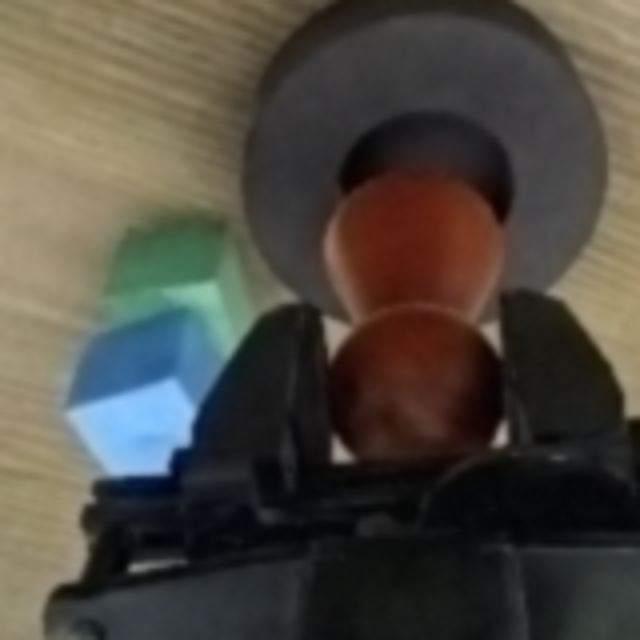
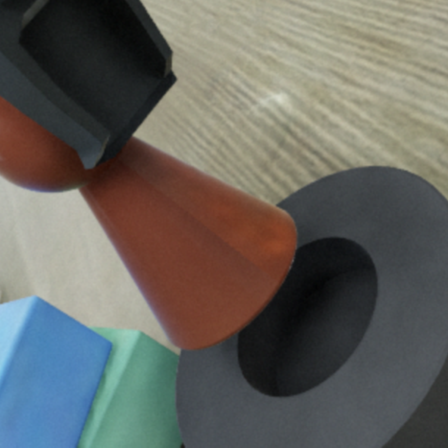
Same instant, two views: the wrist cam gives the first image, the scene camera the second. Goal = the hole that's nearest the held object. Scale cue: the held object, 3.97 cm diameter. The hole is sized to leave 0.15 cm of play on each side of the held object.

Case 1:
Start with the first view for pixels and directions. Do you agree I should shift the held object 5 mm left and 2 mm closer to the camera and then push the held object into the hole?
Not yet. That move goes the wrong way. Tilt the held object's tail end 3° right and 6° farther from the camera, pivoting on its leading end. Shift the held object 5 mm right and 2 mm closer to the camera. Then slide it straight in.
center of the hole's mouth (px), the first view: (425, 192)
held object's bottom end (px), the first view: (413, 250)
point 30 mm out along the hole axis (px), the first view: (436, 262)
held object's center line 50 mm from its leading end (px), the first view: (415, 373)
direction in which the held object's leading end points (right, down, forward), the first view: [0.02, -0.51, 0.86]
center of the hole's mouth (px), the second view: (303, 312)
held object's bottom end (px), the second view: (231, 278)
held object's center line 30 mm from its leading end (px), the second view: (142, 196)
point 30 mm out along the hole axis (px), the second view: (220, 248)
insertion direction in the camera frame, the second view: [0.64, 0.58, 0.50]
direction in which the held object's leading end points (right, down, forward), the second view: [0.63, 0.66, 0.42]
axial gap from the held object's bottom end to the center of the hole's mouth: 21 mm
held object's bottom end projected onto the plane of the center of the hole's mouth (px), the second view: (287, 320)
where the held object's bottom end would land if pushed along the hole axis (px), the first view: (407, 204)
